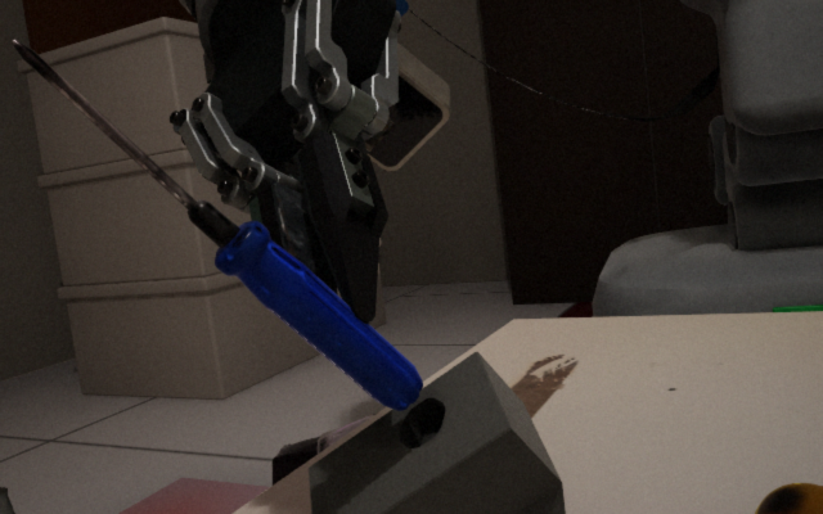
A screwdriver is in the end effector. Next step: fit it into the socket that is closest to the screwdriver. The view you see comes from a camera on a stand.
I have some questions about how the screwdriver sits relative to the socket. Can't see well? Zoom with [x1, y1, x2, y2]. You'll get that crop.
[260, 260, 500, 500]
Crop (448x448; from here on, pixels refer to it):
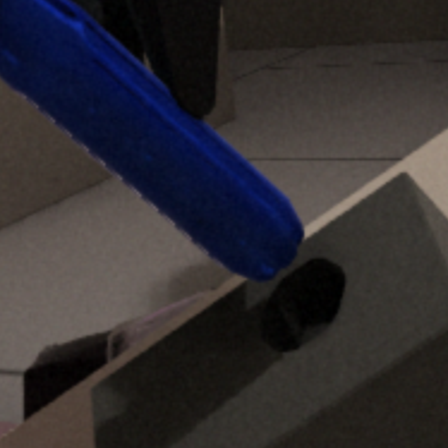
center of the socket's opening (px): (302,303)
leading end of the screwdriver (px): (281,255)
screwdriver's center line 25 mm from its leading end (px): (167,153)
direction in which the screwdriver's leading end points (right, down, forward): [0.66, 0.66, 0.35]
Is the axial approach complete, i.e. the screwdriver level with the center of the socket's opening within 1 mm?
no
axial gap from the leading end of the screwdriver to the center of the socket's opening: 8.5 mm
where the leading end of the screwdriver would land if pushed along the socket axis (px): (313,286)
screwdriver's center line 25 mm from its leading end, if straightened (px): (180,156)
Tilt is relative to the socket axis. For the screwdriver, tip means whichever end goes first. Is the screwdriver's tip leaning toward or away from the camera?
It's leaning toward the camera.
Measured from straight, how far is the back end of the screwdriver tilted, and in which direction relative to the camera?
8.7°, away from the camera
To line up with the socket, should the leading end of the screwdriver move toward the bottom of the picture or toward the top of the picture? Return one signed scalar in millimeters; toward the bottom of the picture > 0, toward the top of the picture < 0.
3.0
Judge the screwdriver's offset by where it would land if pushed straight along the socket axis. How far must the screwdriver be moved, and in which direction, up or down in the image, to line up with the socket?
3.0 mm down
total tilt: 9.0°
